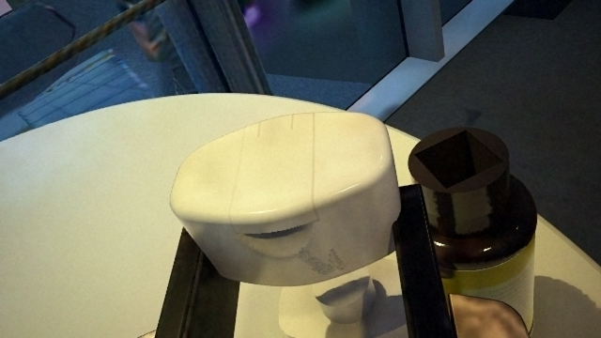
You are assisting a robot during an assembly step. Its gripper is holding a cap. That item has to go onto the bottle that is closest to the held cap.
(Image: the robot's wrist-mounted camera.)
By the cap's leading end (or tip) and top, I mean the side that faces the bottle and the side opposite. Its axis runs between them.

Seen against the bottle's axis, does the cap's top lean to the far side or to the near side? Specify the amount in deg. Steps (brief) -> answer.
If it were straight, the cap would be seen about 44° from end-on
It's seen about 41° from end-on
Its top leans 44 - 41 = 3° to the near side, so its leading end points to the far side
=> near side, 3°
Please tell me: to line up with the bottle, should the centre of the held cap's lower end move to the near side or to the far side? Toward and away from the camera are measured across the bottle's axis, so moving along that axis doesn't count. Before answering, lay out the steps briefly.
Leading end at [305, 229], bottle at [339, 279]
Gap along the axis ≈ 35.5 mm
Pushed straight on, it lands at [342, 308]
Its miss has a component of 28.2 px to the near side
Scale that way ≈ 2.91 px/mm
Offset = 28.2 / 2.91 = 9.7 mm
=> far side
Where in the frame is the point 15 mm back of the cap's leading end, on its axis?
[286, 187]
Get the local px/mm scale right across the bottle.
3.3
